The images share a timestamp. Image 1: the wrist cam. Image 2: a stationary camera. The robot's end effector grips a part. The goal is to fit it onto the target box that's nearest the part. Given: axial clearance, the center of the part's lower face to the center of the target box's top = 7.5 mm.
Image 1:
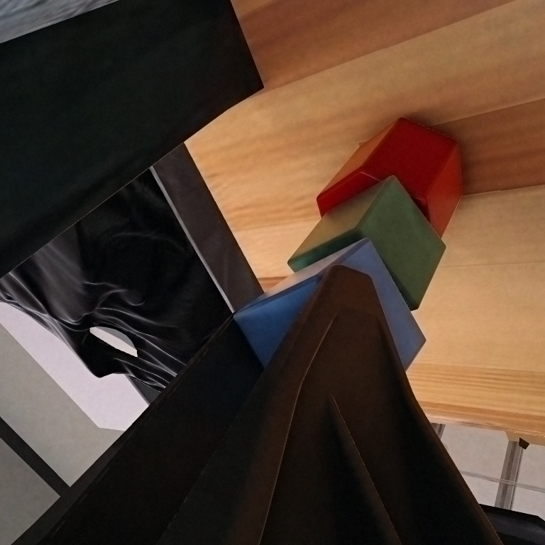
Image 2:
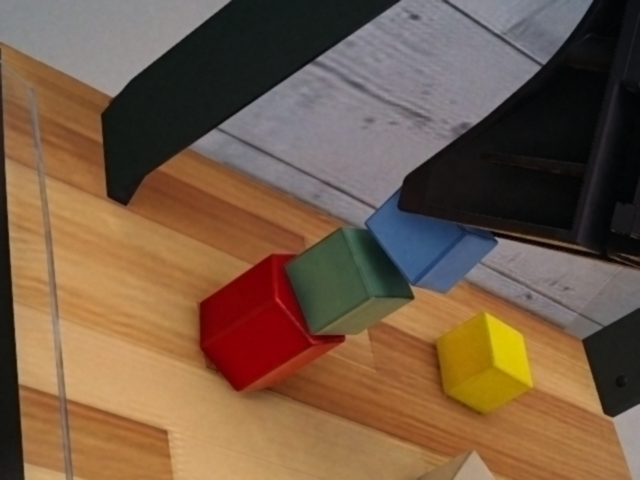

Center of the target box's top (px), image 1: (348, 285)
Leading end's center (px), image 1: (354, 306)
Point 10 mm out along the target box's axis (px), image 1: (333, 308)
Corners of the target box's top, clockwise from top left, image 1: (283, 263), (355, 228), (420, 310), (342, 332)
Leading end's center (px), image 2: (404, 259)
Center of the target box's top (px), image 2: (379, 262)
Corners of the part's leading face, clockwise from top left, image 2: (361, 222), (398, 233), (445, 295), (410, 286)
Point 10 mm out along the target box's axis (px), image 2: (400, 249)
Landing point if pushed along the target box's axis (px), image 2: (388, 269)
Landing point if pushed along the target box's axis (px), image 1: (364, 288)

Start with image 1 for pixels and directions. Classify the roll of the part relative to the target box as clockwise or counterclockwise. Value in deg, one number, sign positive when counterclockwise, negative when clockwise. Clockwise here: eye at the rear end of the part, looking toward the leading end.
-0.2

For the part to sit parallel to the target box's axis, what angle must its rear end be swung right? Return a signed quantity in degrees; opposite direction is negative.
8.8

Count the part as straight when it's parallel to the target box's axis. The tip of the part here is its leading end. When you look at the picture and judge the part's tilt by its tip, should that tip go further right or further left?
The tip should go further left.

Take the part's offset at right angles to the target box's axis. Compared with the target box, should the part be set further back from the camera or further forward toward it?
Further back

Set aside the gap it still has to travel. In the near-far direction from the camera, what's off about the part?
It's too near the camera.

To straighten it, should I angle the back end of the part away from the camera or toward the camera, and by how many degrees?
Away from the camera, 14.0 degrees

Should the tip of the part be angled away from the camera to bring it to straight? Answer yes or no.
no

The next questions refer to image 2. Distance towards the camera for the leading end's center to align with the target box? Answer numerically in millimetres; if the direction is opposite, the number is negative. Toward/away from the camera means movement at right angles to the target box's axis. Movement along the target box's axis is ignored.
3.1

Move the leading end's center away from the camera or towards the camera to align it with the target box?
Towards

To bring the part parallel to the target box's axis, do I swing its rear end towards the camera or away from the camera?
Towards

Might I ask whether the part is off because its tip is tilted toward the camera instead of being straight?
Yes
